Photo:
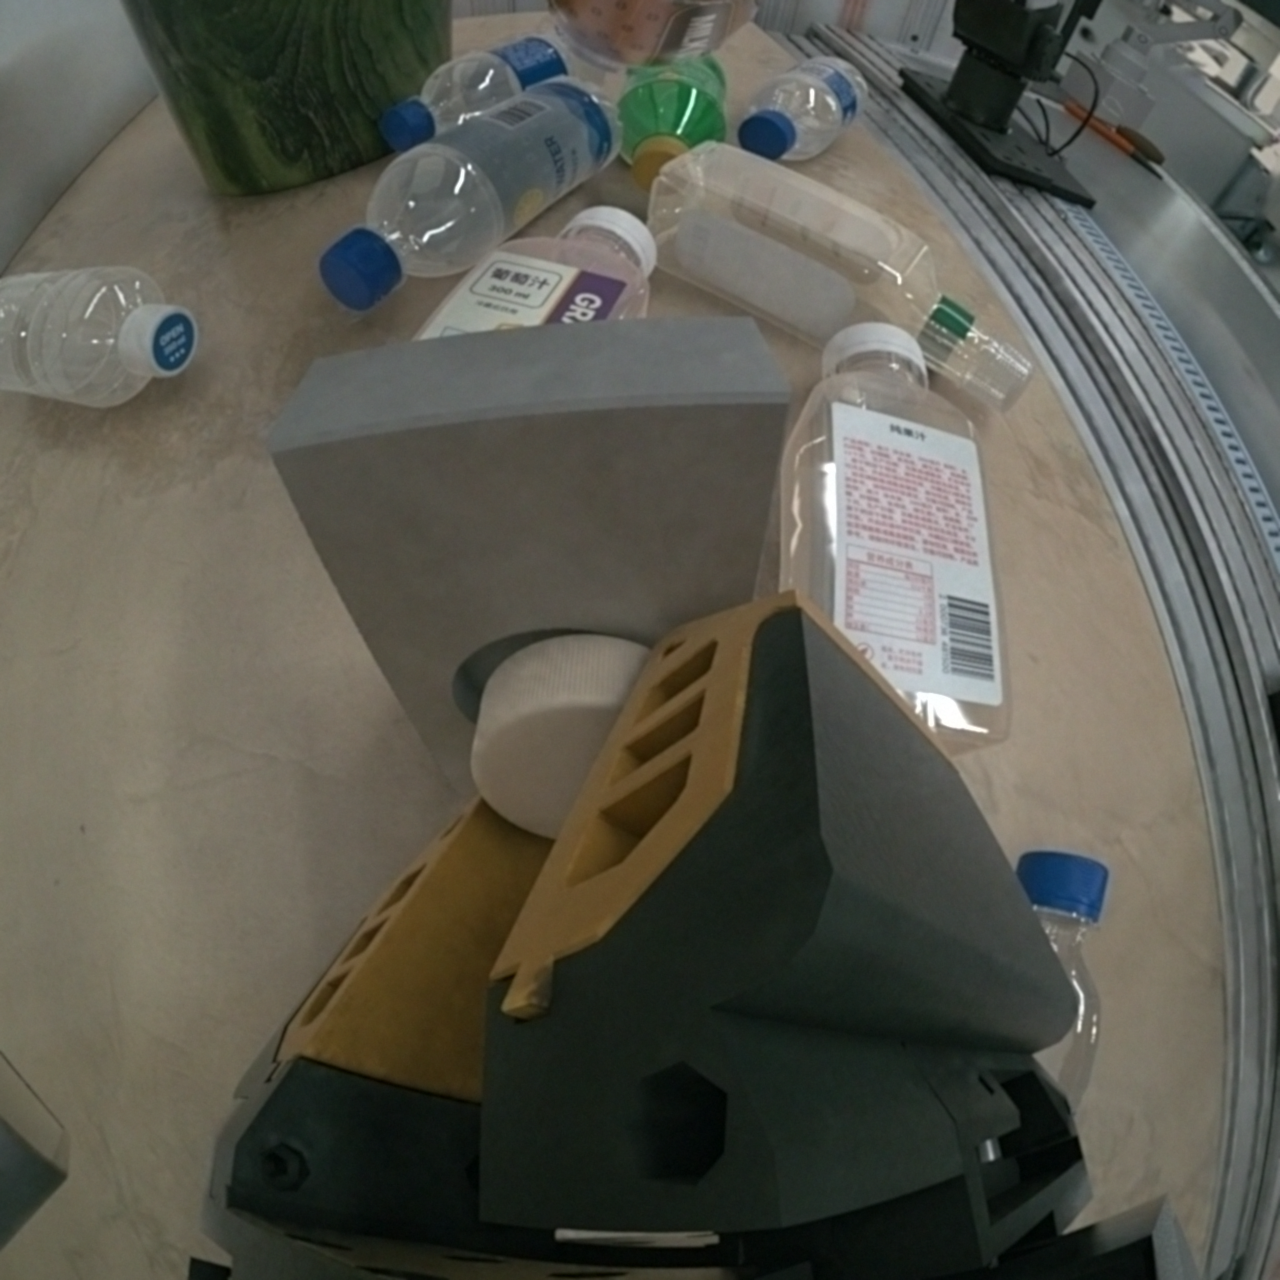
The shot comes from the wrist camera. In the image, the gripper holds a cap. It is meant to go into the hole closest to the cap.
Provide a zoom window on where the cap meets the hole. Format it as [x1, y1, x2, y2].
[370, 450, 860, 940]
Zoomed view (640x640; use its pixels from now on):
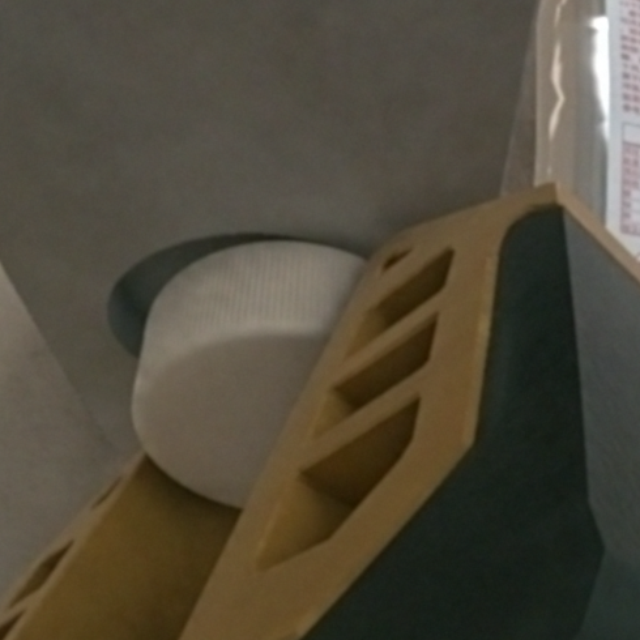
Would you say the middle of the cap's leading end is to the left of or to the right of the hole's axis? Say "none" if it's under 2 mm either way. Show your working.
Leading end at [287, 351], hole at [248, 320]
Gap along the axis ≈ 4.4 mm
Pushed straight in, it lands at [286, 321]
Its miss has a component of 37.5 px to the right
Scale that way ≈ 7.75 px/mm
Offset = 37.5 / 7.75 = 4.8 mm
Answer: right
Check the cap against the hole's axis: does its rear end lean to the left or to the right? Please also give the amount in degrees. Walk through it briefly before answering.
Leading end at [287, 351]
10 mm back along its center line: [284, 412]
If it were straight, that would be at [291, 422]
The difference has a component of 7.1 px to the left
At about 8.4 px/mm, that's 7.1 / 8.4 = 0.8 mm
Its rear end leans asin(0.8 / 10) = 5° that way, so its leading end points to the right
Answer: 5° left
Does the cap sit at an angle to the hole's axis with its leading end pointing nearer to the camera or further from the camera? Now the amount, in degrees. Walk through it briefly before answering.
If it were straight, the cap would be seen about 60° from end-on
It's seen about 47° from end-on
Its rear end leans 60 - 47 = 13° nearer to the camera, so its leading end points further from the camera
Answer: 13° further
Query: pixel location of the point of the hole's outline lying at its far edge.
[253, 386]
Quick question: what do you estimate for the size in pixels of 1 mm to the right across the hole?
7.8
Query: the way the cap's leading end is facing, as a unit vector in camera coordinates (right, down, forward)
[-0.01, -0.63, 0.77]
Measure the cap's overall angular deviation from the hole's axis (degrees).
14
